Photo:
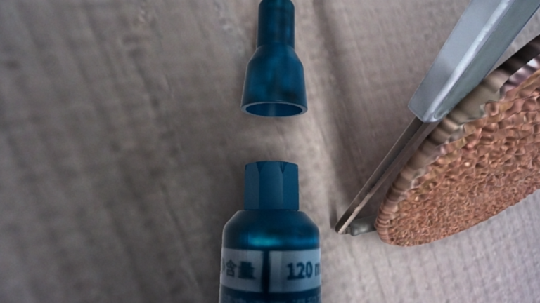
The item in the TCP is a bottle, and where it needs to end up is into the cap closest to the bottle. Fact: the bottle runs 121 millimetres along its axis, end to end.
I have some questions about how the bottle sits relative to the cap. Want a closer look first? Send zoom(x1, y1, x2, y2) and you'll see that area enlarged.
zoom(150, 3, 450, 303)
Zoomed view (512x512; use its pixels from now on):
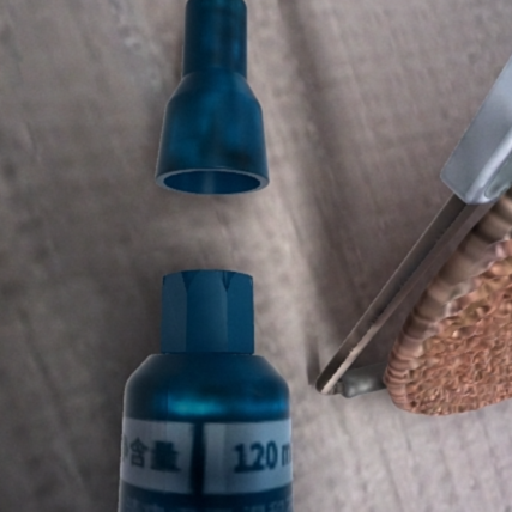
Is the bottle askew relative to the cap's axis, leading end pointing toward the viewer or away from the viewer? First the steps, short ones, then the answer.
Leading end at (208, 279)
50 mm back along its center line: (206, 485)
If it were straight, that would be at (203, 475)
The difference has a component of 13.5 px toward the viewer
At about 1.62 px/mm, that's 13.5 / 1.62 = 8.3 mm
Its tail end leans asin(8.3 / 50) = 10° that way, so its leading end points away from the viewer
Answer: Away
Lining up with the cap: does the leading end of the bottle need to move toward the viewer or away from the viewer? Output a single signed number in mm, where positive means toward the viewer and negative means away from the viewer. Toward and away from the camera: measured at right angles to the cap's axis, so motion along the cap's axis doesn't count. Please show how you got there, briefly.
Leading end at (208, 279), cap at (211, 183)
Gap along the axis ≈ 25.9 mm
Pushed straight in, it lands at (210, 183)
Its miss has a component of 0.0 px toward the viewer
Scale that way ≈ 0.89 px/mm
Offset = 0.0 / 0.89 = 0.0 mm
Answer: 0.0
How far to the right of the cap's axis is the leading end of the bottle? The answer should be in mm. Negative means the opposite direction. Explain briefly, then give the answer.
Leading end at (208, 279), cap at (211, 183)
Gap along the axis ≈ 25.9 mm
Pushed straight in, it lands at (210, 183)
Its miss has a component of 1.5 px to the left
Scale that way ≈ 3.71 px/mm
Offset = 1.5 / 3.71 = 0.4 mm
Answer: -0.4
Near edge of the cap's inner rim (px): (212, 170)
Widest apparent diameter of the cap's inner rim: 96 px
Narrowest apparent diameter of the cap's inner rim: 23 px
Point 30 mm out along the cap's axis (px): (209, 295)
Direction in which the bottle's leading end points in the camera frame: [0.01, -0.97, 0.25]
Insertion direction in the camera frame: [0.02, -1.00, 0.09]
